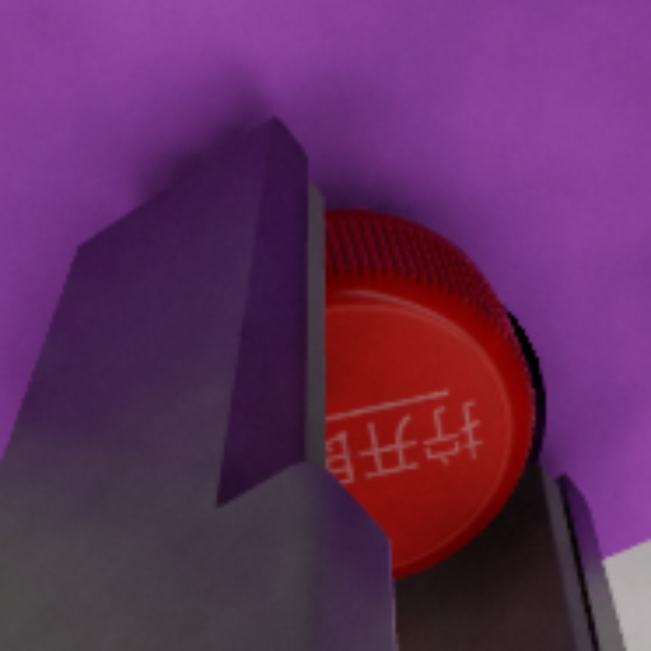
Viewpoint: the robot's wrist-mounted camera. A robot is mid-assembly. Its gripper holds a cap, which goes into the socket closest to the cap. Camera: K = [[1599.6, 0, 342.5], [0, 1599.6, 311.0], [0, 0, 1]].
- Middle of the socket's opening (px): (343, 419)
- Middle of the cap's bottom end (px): (335, 367)
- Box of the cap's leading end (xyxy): [159, 206, 508, 513]
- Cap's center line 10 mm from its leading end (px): (349, 429)
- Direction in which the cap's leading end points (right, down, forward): [-0.12, -0.46, 0.88]
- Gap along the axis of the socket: 2.1 mm
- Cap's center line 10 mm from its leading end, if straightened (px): (333, 432)
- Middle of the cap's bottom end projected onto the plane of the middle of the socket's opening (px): (335, 355)
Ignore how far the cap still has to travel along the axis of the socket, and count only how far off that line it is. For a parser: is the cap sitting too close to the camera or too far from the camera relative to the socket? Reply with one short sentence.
It is too close to the camera.
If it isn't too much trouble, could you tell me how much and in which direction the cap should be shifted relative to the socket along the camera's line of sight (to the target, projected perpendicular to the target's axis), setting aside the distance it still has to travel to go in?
6.4 mm away from the camera
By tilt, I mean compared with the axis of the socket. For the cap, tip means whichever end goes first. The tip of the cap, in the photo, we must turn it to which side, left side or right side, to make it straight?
right
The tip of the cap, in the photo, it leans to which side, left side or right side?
left
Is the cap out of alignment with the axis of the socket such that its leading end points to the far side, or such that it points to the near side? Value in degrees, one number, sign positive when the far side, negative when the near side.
1
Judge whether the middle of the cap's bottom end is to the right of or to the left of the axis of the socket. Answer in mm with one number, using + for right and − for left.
-0.9
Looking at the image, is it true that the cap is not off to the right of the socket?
Yes
